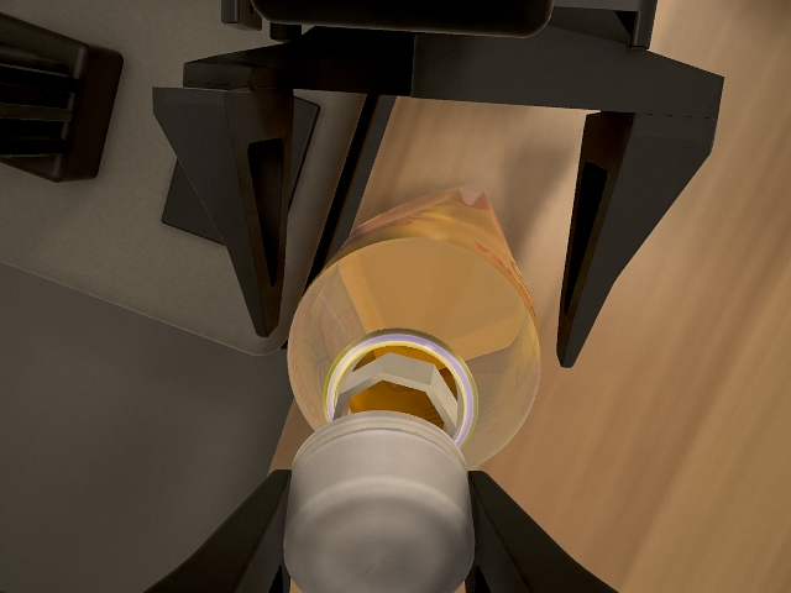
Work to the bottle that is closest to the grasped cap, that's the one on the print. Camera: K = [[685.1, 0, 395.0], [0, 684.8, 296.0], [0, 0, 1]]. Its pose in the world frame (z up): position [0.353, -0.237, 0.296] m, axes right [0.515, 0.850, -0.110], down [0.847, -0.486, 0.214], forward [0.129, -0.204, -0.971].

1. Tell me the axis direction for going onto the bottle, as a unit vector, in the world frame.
[0.00, 0.00, -1.00]

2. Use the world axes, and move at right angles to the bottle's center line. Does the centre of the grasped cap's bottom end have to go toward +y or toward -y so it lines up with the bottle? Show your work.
Move to the right ≈ -0.3 mm, along [0.72, 0.70, 0.00]
Move further from the camera ≈ -3.2 mm, along [0.70, -0.72, 0.00]
y: -0.3 × 0.7 + -3.2 × -0.72 = 2.1 mm
Final answer: +y

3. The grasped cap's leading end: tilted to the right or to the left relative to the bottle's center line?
Left

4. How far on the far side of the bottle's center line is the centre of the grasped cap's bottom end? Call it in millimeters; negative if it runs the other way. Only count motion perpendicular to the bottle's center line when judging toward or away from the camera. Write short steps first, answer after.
Leading end at (379, 483), bottle at (391, 433)
Gap along the axis ≈ 13.1 mm
Pushed straight on, it lands at (388, 449)
Its miss has a component of 15.8 px further from the camera
Scale that way ≈ 4.99 px/mm
Offset = 15.8 / 4.99 = 3.2 mm
Final answer: +3.2

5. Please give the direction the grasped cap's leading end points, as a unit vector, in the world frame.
[-0.28, 0.01, -0.96]

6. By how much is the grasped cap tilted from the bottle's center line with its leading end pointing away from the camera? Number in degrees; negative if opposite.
-12

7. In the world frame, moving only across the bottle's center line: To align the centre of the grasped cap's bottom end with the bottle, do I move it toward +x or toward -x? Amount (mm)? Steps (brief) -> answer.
Move to the right ≈ -0.3 mm, along [0.72, 0.70, 0.00]
Move further from the camera ≈ -3.2 mm, along [0.70, -0.72, 0.00]
x: -0.3 × 0.72 + -3.2 × 0.7 = -2.5 mm
Final answer: -x, 2.5 mm
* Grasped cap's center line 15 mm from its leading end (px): (379, 553)
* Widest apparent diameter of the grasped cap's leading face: 179 px
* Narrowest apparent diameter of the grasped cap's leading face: 138 px
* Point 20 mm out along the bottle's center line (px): (376, 486)
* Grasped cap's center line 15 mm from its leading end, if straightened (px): (365, 532)
